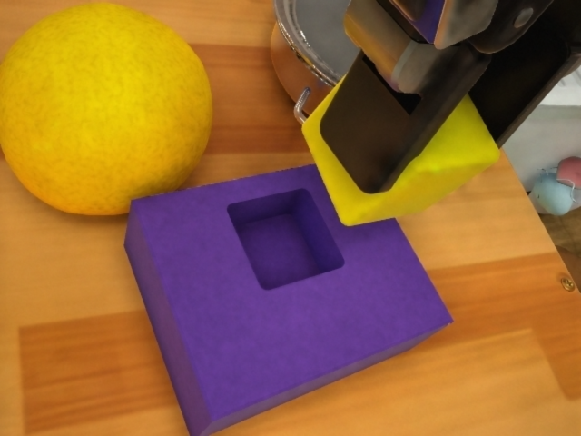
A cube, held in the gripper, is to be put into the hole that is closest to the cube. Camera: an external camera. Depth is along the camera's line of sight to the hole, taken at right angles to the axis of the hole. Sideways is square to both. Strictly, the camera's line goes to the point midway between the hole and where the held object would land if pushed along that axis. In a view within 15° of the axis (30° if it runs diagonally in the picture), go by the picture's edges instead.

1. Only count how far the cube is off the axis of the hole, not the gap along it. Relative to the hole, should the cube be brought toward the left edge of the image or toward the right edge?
It should be brought toward the left edge.
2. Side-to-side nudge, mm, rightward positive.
-7 mm
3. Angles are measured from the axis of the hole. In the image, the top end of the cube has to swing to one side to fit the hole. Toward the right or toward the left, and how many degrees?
Toward the left, 10°
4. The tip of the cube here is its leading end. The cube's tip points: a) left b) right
a
